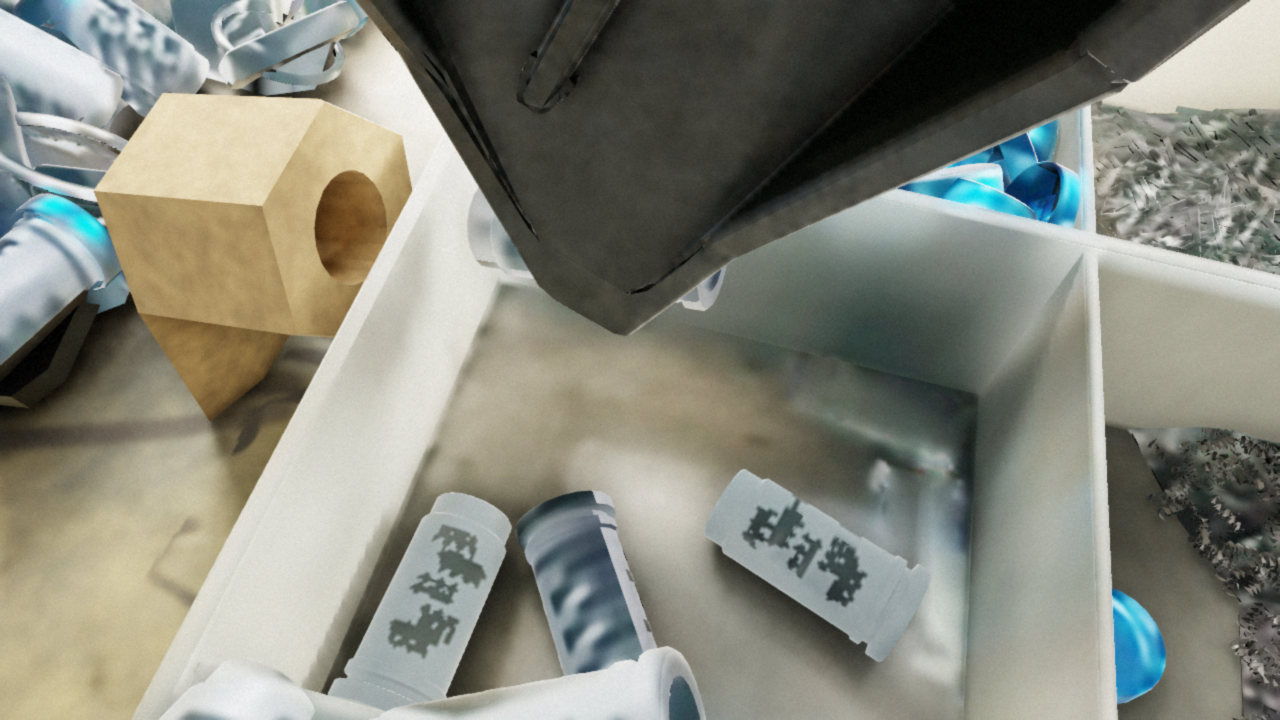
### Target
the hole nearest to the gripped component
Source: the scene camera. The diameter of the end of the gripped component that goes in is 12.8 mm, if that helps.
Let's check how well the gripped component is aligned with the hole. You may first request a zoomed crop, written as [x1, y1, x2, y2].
[250, 80, 520, 350]
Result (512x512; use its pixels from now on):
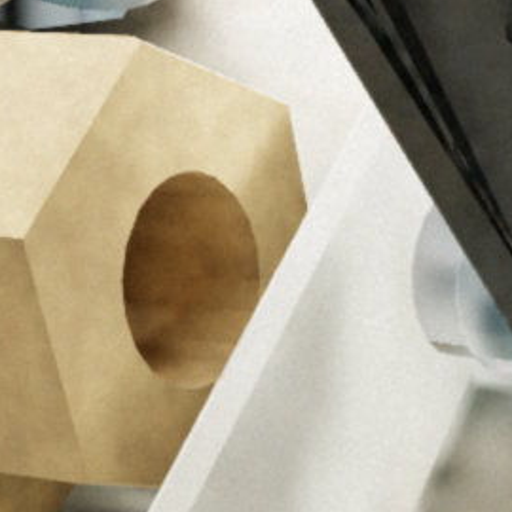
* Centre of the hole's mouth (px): (194, 281)
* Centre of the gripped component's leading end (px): (452, 268)
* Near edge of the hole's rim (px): (121, 275)
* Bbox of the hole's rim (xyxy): [122, 171, 259, 389]
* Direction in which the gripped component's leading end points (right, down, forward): [-0.94, -0.16, 0.32]
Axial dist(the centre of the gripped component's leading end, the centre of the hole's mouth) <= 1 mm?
No
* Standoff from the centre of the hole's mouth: 20 mm
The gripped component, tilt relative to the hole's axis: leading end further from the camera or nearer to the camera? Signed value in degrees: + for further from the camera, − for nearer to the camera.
-1
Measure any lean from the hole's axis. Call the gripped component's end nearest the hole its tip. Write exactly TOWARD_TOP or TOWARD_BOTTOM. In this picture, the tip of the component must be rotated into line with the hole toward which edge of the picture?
TOWARD_BOTTOM
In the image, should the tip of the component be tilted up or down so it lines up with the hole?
down
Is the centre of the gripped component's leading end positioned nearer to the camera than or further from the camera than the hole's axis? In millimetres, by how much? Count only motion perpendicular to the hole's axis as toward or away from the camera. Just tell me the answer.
Further, 1 mm
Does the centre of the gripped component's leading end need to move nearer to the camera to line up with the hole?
Yes
